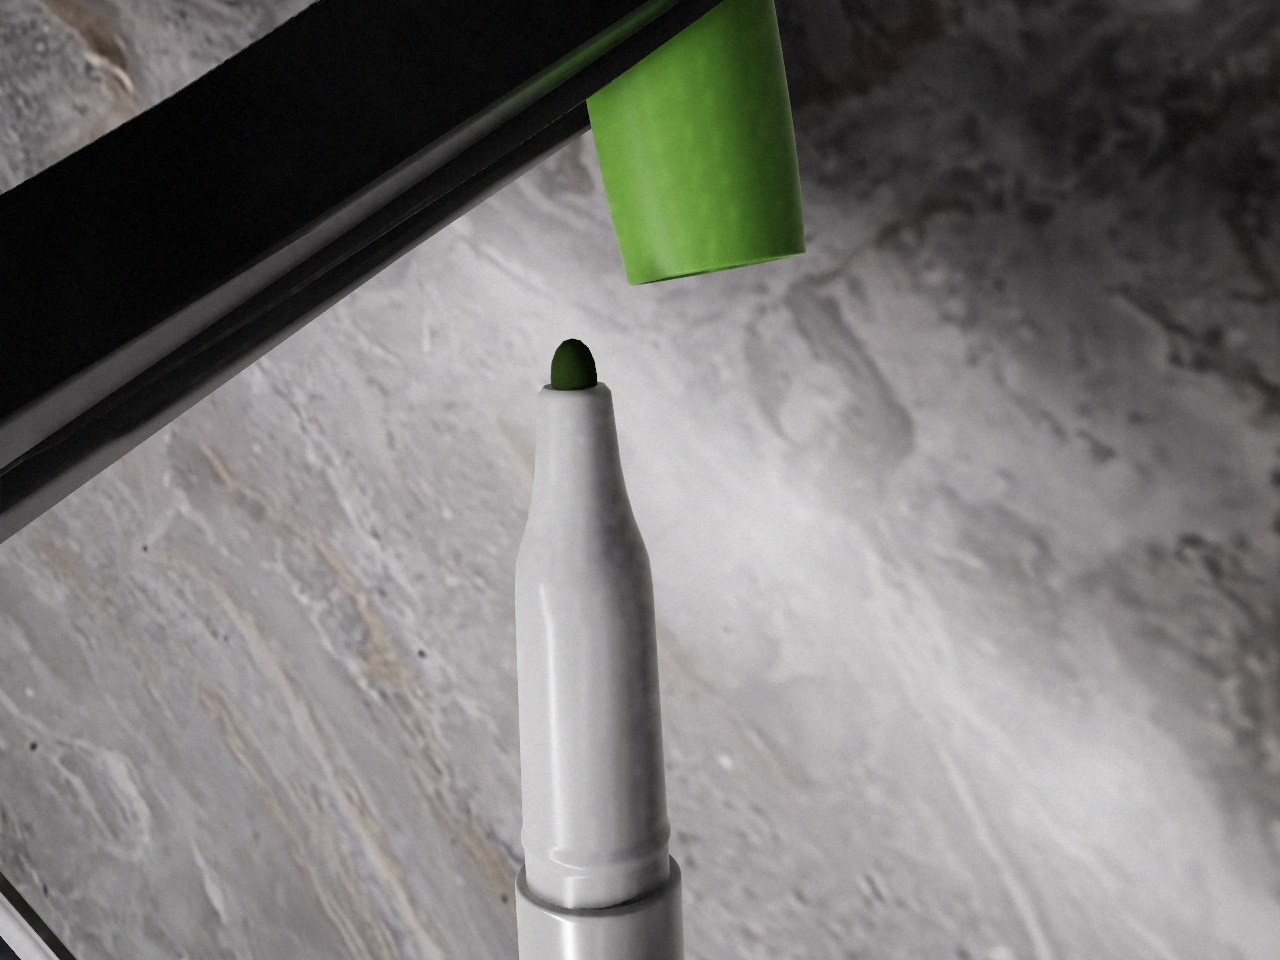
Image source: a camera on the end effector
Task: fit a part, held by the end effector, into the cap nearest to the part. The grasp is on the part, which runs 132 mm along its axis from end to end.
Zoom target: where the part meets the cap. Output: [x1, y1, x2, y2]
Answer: [80, 180, 840, 940]
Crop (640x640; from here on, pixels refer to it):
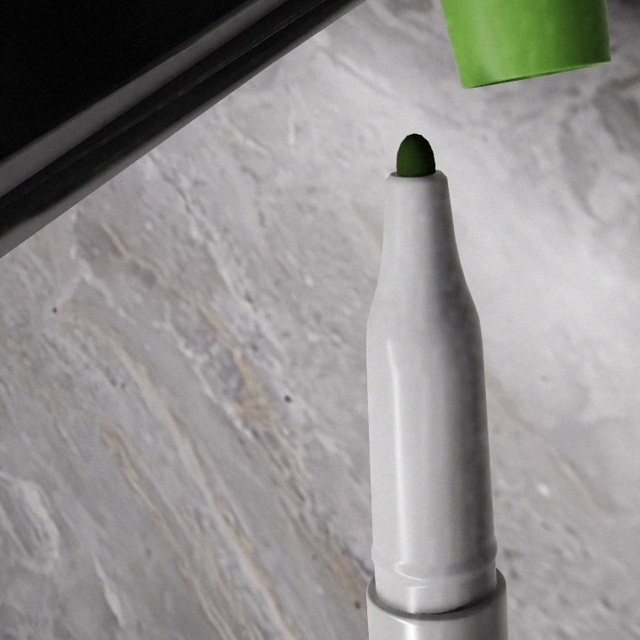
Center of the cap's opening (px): (536, 75)
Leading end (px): (414, 133)
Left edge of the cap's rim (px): (470, 87)
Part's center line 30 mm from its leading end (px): (434, 553)
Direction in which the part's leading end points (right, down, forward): [-0.04, -0.97, -0.22]
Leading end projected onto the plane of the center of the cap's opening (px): (407, 96)

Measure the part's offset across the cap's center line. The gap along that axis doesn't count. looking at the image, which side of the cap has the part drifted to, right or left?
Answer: left

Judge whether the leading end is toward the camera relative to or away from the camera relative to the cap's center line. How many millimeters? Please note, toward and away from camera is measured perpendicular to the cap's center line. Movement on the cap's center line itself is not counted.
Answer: Toward, 8.1 mm

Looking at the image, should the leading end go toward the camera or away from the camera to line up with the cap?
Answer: Away

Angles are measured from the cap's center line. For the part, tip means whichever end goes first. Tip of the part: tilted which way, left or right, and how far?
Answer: 8° to the right

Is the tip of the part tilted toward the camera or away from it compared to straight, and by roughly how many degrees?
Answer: Toward the camera, 7°
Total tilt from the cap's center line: 10°
